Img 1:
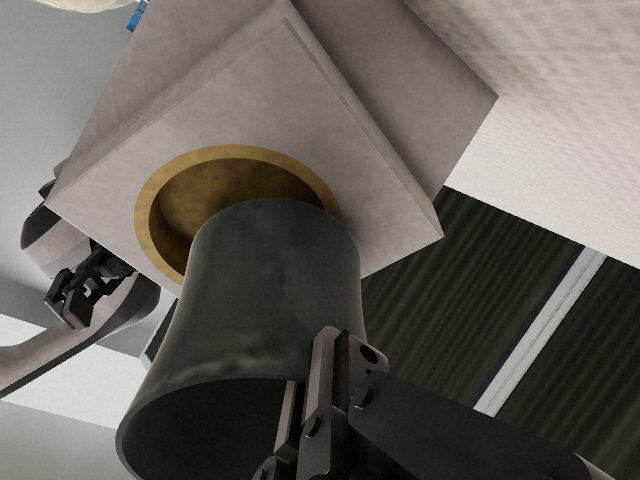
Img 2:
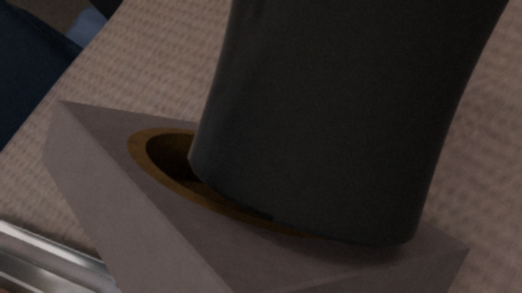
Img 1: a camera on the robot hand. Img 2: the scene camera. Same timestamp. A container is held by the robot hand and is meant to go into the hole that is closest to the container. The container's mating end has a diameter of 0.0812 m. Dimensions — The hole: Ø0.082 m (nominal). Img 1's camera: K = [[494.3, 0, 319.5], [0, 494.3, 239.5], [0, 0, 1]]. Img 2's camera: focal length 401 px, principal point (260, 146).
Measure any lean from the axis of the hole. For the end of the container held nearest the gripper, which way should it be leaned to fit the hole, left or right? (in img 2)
right
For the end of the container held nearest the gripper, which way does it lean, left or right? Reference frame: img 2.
left
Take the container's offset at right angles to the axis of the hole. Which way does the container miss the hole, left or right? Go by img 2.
right
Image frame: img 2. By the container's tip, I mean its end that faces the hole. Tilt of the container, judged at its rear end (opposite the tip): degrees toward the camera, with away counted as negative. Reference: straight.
-2°
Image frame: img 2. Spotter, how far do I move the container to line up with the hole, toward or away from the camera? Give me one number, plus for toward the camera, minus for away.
-13.1 mm
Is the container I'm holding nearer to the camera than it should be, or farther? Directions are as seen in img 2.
It's nearer than it should be.
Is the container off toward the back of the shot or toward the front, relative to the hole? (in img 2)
Toward the front
